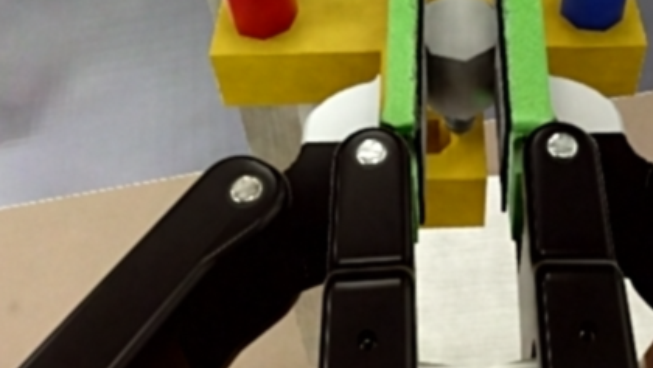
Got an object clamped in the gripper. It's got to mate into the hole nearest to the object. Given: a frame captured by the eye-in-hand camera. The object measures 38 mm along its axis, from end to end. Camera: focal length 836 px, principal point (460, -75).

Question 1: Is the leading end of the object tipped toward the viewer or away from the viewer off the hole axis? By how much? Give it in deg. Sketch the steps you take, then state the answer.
If it were straight, the object would be seen about 35° from end-on
It's seen about 31° from end-on
Its top leans 35 - 31 = 4° toward the viewer, so its leading end points away from the viewer
Answer: 4° away
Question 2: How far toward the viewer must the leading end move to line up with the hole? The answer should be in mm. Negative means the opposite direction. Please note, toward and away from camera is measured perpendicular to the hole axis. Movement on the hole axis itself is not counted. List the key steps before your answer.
Leading end at (459, 129), hole at (431, 132)
Gap along the axis ≈ 1.4 mm
Pushed straight in, it lands at (459, 132)
Its miss has a component of 0.7 px toward the viewer
Scale that way ≈ 3.77 px/mm
Offset = 0.7 / 3.77 = 0.2 mm
Answer: -0.2
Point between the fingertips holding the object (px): (457, 13)
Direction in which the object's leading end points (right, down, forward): [0.00, 0.70, 0.71]
